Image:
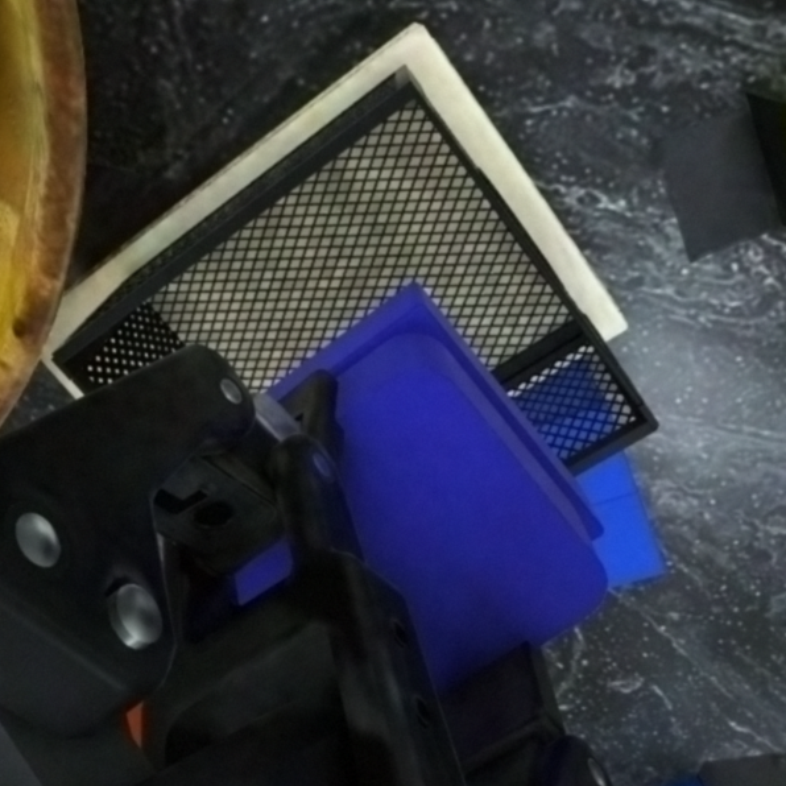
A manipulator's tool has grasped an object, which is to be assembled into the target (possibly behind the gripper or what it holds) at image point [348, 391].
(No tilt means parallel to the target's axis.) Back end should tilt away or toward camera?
away

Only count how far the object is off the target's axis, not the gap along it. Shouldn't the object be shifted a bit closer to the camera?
Yes

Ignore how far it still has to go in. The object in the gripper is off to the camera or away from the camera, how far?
Away from the camera, 13.5 mm.

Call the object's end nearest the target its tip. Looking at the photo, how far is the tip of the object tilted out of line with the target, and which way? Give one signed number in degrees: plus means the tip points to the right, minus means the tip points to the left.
-1.9°

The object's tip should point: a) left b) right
b

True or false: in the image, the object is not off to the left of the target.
True
